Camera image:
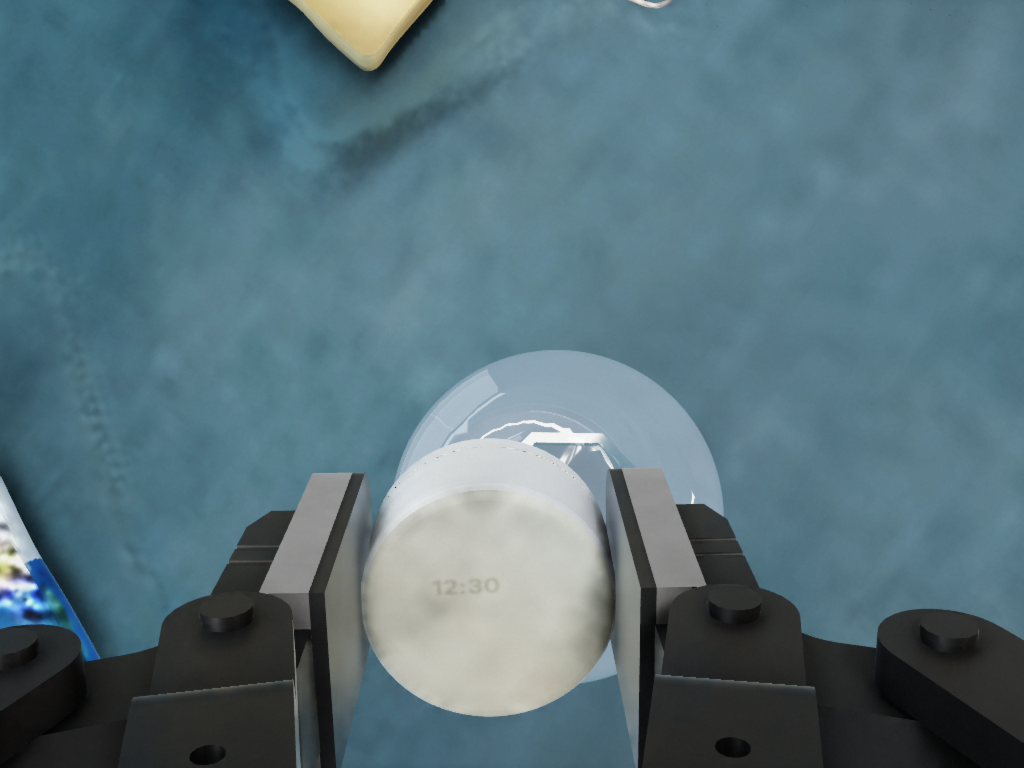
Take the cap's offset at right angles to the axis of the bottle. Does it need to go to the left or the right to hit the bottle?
right
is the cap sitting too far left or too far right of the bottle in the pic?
too far left
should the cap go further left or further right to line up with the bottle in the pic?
further right
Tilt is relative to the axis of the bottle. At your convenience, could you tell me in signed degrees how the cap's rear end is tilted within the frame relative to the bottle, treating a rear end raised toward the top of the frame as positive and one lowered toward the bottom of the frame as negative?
-22°
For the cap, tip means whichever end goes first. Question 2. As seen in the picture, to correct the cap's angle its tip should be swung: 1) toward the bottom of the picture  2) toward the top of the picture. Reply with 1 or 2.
1
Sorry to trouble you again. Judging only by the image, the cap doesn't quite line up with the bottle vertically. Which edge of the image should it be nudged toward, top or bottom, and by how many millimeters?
Top, 3.5 mm
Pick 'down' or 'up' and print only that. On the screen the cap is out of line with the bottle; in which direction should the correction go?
up
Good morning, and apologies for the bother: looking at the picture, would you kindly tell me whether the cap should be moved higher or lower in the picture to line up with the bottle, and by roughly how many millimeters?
Higher, by 3.5 mm
